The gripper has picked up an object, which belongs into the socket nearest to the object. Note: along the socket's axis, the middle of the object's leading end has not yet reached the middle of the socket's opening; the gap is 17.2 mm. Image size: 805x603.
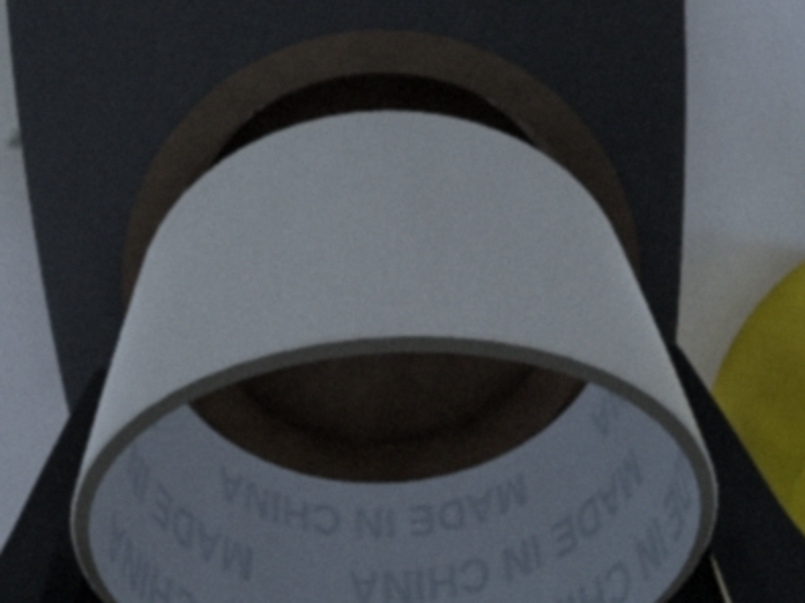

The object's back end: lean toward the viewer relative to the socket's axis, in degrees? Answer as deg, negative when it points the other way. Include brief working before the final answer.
Leading end at (384, 337)
30 mm back along its center line: (392, 483)
If it were straight, that would be at (390, 419)
The difference has a component of 71.4 px away from the viewer
At about 6.65 px/mm, that's 71.4 / 6.65 = 10.7 mm
Its back end leans asin(10.7 / 30) = 21° that way, so its leading end points toward the viewer
Answer: -21

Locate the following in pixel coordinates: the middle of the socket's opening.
(382, 301)

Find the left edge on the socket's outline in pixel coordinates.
(162, 318)

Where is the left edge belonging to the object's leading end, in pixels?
(144, 352)

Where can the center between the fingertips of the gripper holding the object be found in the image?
(387, 370)

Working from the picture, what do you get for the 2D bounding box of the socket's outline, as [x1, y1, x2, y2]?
[160, 73, 602, 495]

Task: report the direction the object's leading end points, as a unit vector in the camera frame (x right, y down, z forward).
[-0.04, -0.66, 0.75]

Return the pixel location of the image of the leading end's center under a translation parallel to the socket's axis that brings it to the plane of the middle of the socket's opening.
(382, 305)
